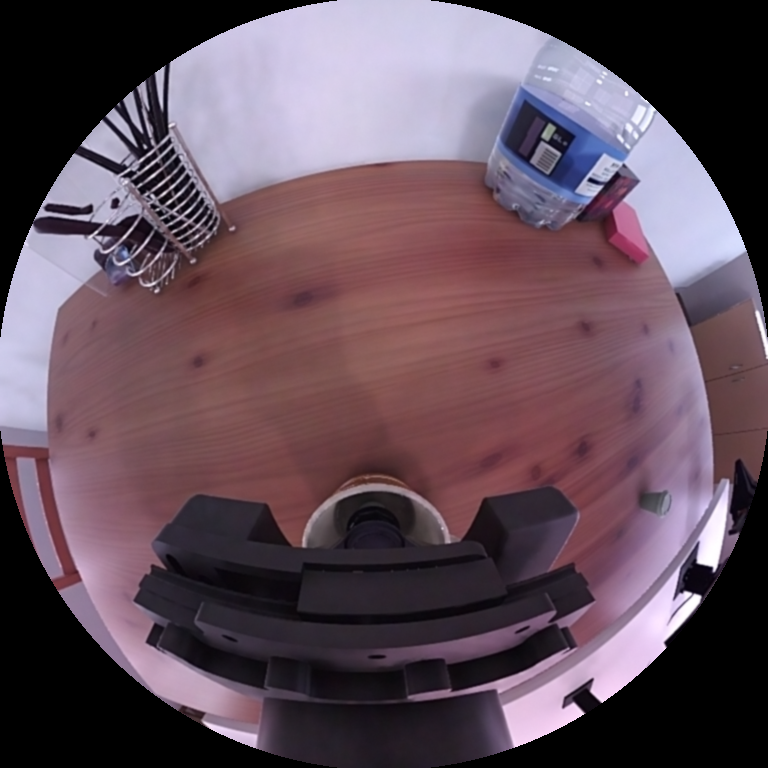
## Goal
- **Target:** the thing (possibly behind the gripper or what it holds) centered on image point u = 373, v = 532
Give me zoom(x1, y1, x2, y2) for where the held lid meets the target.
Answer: zoom(320, 480, 430, 590)
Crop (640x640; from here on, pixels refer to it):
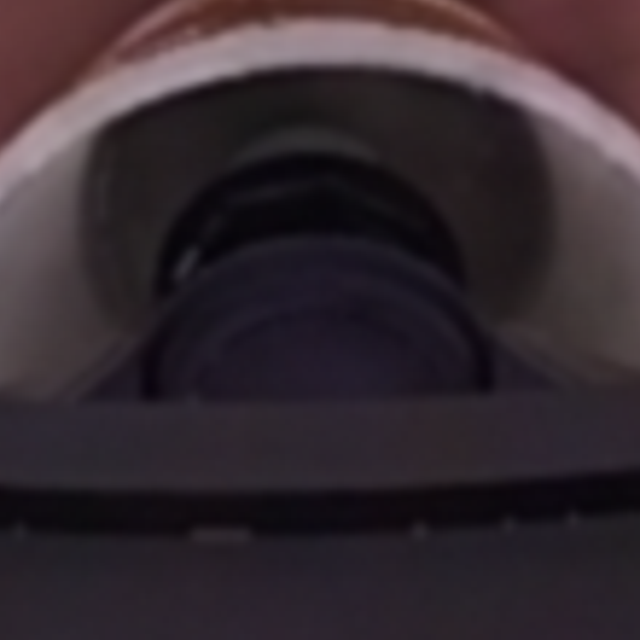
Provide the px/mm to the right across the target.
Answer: 9.1
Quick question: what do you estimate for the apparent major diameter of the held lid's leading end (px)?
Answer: 359 px
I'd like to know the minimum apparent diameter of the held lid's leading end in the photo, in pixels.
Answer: 292 px
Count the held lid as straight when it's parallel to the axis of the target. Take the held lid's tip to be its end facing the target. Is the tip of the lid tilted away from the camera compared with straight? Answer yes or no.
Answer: no
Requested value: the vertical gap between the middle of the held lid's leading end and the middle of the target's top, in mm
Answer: 17.3 mm
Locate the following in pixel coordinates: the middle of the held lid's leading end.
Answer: (317, 390)
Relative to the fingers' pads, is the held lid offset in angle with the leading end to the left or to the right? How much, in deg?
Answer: Unclear from this view: somewhere between 27° left and 28° right. I'd look again from closer, or from another side.
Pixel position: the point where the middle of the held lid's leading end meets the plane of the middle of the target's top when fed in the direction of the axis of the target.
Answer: (314, 328)
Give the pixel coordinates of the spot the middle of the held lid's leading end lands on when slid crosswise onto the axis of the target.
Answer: (312, 368)
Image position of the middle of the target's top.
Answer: (310, 308)
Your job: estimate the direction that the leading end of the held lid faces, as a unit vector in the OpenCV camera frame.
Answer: [-0.06, 0.09, 0.99]
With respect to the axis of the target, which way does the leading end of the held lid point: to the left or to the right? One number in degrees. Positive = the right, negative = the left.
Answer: 0
